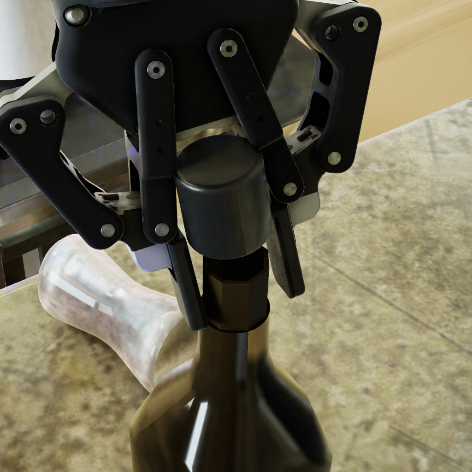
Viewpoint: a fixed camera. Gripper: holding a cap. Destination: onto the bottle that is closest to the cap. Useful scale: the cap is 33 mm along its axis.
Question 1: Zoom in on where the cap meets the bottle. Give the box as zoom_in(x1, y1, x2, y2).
zoom_in(110, 160, 300, 350)
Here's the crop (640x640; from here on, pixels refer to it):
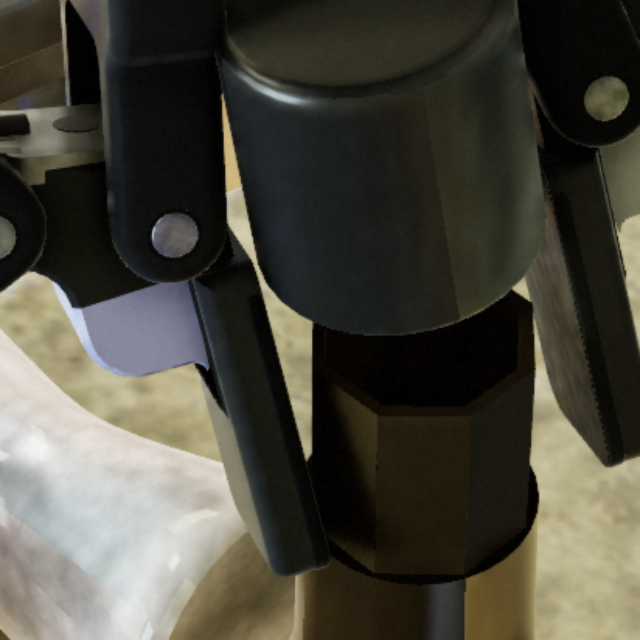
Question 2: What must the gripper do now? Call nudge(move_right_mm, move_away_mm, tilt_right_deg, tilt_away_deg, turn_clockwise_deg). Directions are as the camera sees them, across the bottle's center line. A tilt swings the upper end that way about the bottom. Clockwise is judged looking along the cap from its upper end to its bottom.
nudge(2.5, -2.9, 8, -2, 0)
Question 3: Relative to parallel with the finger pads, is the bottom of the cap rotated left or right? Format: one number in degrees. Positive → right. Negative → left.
0
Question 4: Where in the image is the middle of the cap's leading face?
(402,243)
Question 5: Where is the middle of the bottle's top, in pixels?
(423,335)
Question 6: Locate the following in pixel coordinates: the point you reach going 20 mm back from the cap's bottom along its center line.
(377,98)
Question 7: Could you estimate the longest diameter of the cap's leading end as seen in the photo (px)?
290
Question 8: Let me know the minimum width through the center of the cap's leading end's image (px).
189
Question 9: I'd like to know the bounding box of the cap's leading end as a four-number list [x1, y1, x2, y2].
[259, 148, 546, 343]
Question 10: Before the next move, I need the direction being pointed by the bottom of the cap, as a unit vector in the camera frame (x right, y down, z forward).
[0.12, 0.74, 0.66]
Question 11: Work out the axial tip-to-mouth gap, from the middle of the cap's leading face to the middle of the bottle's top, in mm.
10.8
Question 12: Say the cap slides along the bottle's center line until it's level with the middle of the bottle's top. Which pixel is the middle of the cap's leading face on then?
(400,315)
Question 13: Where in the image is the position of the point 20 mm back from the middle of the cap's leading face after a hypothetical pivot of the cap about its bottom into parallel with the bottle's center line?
(406,103)
